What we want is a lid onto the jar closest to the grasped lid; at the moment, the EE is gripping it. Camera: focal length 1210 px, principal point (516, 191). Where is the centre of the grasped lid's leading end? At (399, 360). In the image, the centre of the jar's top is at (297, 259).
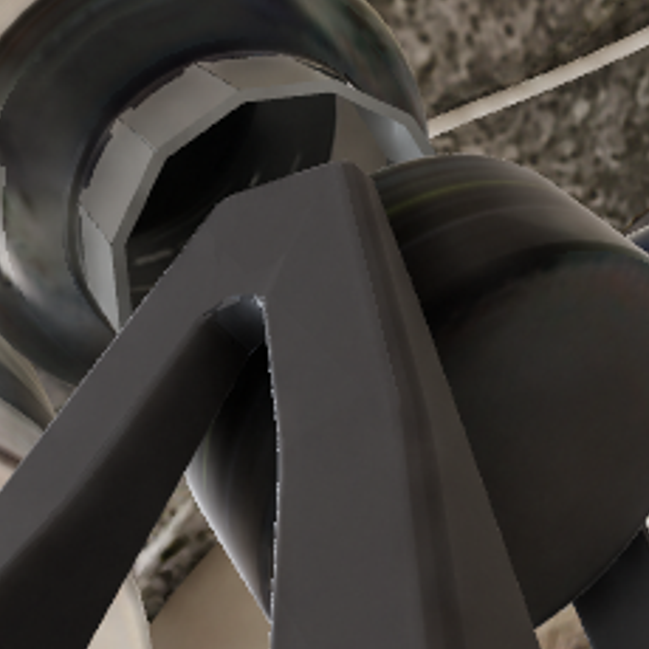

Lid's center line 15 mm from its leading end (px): (478, 448)
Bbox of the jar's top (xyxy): [114, 82, 458, 427]
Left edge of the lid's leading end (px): (171, 426)
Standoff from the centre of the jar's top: 20.0 mm
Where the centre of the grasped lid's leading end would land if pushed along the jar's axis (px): (327, 295)
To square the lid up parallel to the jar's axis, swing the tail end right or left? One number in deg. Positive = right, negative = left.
-4
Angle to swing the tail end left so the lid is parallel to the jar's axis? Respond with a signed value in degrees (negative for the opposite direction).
4
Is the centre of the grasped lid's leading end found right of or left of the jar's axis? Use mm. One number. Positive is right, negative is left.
3.2
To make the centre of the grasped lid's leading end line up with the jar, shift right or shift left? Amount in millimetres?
3.2 mm left
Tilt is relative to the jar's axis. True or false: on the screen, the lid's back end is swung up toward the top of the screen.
False
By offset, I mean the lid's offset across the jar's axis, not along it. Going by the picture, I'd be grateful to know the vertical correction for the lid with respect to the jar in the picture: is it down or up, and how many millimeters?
Up, 5.0 mm
